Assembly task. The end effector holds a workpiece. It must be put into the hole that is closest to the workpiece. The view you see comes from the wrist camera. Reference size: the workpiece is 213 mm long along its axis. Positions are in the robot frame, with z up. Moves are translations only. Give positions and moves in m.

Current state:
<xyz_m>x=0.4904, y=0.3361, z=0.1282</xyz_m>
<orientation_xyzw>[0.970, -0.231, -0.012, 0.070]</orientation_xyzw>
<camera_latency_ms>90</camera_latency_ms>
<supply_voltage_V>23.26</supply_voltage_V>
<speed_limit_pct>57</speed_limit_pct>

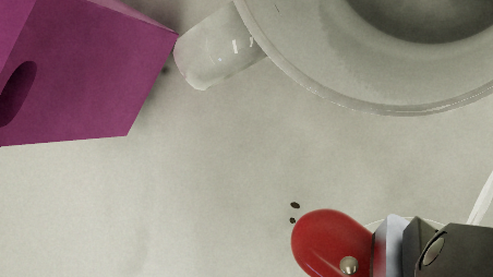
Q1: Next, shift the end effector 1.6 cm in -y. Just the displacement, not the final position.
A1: x=0.0000, y=-0.0160, z=0.0000
